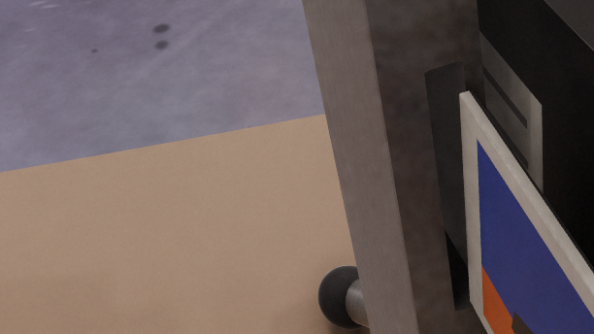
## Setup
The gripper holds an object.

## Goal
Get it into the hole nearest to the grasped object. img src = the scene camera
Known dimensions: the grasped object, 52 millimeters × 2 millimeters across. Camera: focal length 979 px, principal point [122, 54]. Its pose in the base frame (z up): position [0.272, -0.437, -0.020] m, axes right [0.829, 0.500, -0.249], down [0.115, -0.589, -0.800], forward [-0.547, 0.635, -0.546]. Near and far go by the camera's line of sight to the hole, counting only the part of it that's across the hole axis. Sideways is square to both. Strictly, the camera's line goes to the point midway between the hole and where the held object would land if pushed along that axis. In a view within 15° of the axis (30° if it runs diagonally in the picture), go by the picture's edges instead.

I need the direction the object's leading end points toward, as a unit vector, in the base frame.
[-0.62, 0.78, 0.09]
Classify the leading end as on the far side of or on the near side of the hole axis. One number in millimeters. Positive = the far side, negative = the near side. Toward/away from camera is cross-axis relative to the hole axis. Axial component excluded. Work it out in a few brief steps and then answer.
Leading end at [470, 204], hole at [458, 197]
Gap along the axis ≈ 3.7 mm
Pushed straight in, it lands at [460, 190]
Its miss has a component of 5.4 px to the near side
Scale that way ≈ 4.19 px/mm
Offset = 5.4 / 4.19 = 1.3 mm
So: -1.3
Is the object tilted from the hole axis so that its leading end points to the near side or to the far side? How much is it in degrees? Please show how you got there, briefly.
If it were straight, the object would be seen about 49° from end-on
It's seen about 54° from end-on
Its tail end leans 54 - 49 = 5° to the far side, so its leading end points to the near side
So: 5° to the near side
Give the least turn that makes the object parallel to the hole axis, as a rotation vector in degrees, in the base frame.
[-4, -3, 0]
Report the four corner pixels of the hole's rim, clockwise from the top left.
[424, 71], [462, 59], [487, 302], [455, 311]
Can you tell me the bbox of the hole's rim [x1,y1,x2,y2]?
[424, 59, 487, 311]
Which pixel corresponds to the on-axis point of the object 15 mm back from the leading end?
[512, 276]
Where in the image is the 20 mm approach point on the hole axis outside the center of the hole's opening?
[514, 284]
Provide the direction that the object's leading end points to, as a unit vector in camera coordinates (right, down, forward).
[-0.15, -0.60, 0.78]
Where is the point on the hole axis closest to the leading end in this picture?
[468, 212]
